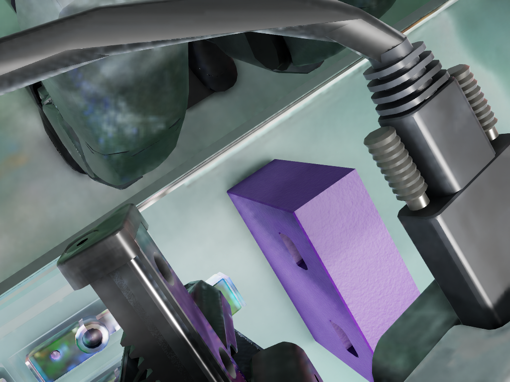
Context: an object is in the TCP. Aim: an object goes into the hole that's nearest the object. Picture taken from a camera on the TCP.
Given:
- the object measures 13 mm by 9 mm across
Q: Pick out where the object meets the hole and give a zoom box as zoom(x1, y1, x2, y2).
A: zoom(180, 180, 330, 330)
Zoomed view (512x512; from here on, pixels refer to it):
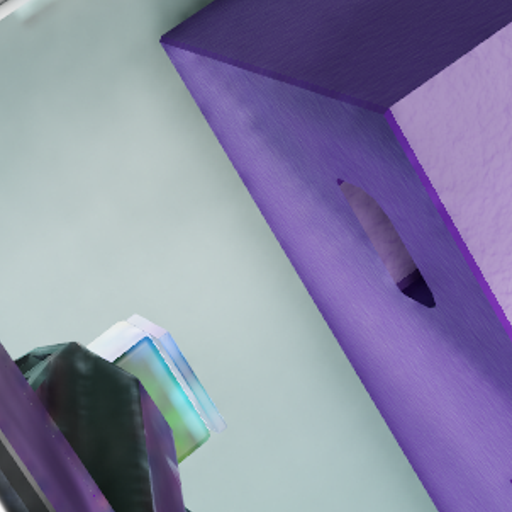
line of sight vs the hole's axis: 76°
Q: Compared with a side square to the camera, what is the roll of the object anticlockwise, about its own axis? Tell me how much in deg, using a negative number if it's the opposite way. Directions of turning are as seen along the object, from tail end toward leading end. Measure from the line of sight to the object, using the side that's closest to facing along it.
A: -25
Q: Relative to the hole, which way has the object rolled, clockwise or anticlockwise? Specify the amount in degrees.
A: 3° clockwise
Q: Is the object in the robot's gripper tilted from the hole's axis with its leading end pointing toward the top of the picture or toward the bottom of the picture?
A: up
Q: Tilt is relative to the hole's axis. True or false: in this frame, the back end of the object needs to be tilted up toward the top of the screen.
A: True
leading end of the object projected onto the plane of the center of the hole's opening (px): [378, 227]
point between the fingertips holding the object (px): [83, 433]
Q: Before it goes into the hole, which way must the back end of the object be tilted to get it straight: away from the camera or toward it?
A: The back end must be tilted 4° away from the camera.
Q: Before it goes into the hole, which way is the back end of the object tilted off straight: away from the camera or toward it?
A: The back end is tilted 4° toward the camera.
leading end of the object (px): [181, 369]
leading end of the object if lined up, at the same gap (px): [193, 386]
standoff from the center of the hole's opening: 23.6 mm
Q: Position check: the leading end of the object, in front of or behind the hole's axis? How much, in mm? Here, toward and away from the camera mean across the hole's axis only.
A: 0.8 mm in front
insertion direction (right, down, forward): [0.80, -0.54, 0.24]
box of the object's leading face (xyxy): [133, 309, 231, 430]
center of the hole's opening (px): [388, 245]
